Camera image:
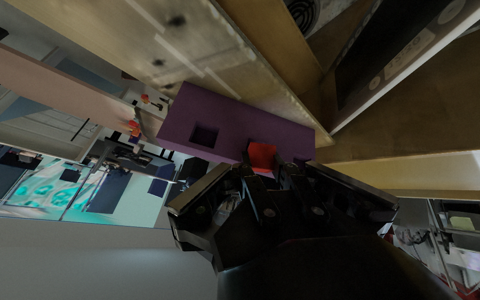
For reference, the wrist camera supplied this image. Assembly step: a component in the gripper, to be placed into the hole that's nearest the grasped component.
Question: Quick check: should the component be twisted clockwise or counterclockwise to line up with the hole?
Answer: clockwise

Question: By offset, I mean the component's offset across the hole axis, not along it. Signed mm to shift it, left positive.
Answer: -3 mm

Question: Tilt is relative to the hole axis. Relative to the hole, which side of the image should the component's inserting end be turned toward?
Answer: Left

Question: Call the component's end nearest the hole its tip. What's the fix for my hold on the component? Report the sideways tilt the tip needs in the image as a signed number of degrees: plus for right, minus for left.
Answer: -13°

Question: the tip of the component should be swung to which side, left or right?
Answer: left

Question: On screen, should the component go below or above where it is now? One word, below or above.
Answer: above

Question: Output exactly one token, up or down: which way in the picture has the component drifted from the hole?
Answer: down

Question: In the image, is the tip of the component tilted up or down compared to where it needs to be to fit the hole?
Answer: up

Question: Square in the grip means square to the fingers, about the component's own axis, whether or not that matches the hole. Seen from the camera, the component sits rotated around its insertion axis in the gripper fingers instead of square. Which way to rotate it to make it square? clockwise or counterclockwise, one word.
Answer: counterclockwise

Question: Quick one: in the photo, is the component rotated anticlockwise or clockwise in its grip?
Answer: It's rotated clockwise in its grip.

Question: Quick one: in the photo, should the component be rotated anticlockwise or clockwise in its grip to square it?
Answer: It should be rotated anticlockwise in its grip.
